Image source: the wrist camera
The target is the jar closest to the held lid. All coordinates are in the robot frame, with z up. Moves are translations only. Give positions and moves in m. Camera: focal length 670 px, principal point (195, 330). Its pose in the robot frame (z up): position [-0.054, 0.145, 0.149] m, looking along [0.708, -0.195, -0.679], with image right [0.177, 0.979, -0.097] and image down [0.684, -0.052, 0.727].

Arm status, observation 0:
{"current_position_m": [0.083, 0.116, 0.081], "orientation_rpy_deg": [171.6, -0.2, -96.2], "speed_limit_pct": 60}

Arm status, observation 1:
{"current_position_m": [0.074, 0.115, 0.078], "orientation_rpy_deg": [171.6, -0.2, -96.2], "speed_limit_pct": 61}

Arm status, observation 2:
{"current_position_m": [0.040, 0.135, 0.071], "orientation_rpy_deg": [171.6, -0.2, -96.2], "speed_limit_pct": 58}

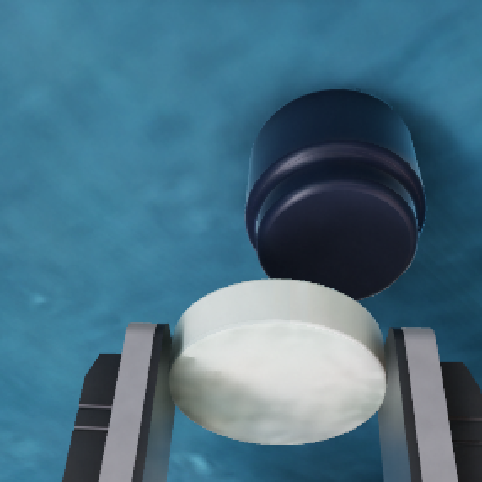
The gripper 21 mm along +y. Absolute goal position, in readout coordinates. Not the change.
[0.040, 0.156, 0.071]
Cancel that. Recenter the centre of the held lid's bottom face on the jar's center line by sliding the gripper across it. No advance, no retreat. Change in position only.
[-0.001, 0.013, 0.000]
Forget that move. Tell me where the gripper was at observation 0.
[0.083, 0.116, 0.081]
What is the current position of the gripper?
[0.040, 0.135, 0.071]
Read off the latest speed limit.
58%
